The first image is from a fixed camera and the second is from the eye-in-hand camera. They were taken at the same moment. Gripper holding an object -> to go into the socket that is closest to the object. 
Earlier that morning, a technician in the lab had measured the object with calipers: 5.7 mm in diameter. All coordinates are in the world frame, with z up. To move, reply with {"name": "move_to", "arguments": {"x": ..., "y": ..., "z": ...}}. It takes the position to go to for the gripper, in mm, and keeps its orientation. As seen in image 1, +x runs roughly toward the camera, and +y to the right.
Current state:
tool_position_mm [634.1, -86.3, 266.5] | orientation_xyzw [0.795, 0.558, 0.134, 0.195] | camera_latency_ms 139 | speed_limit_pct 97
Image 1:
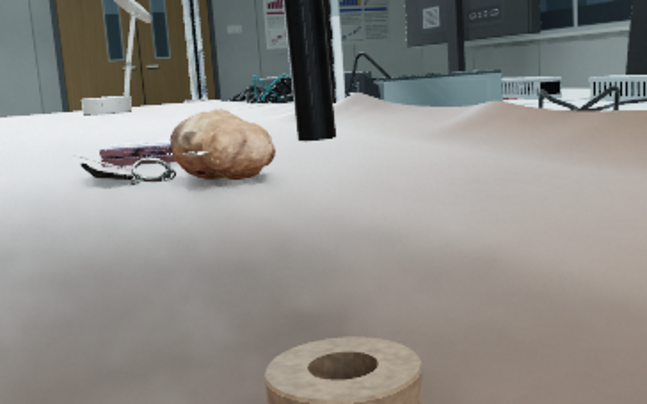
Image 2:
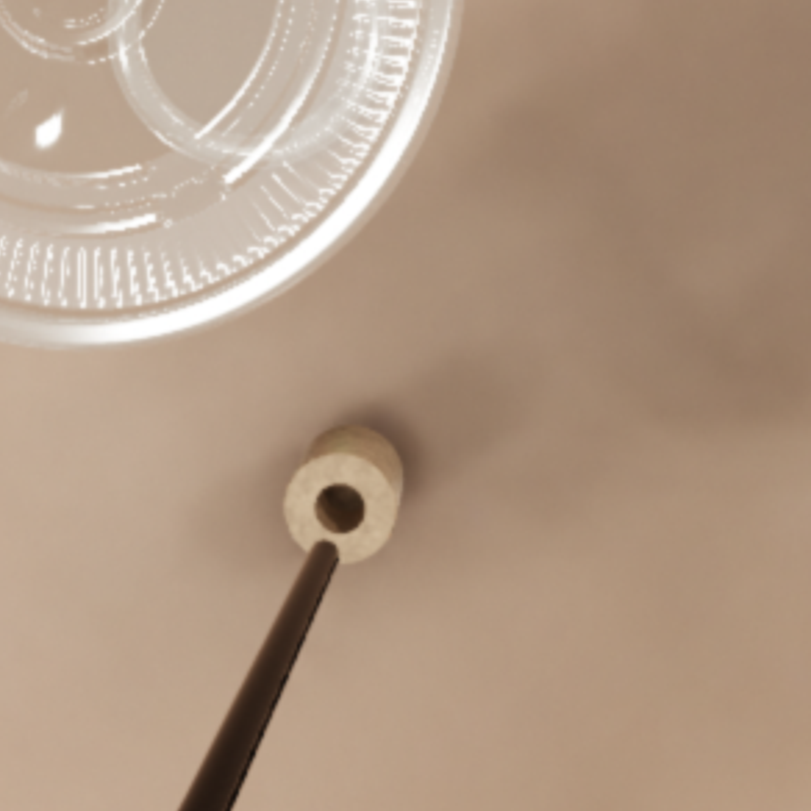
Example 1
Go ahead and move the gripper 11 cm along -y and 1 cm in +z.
{"name": "move_to", "arguments": {"x": 634.1, "y": -196.3, "z": 276.5}}
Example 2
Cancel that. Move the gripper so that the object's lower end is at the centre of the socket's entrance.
{"name": "move_to", "arguments": {"x": 634.9, "y": -84.8, "z": 231.0}}
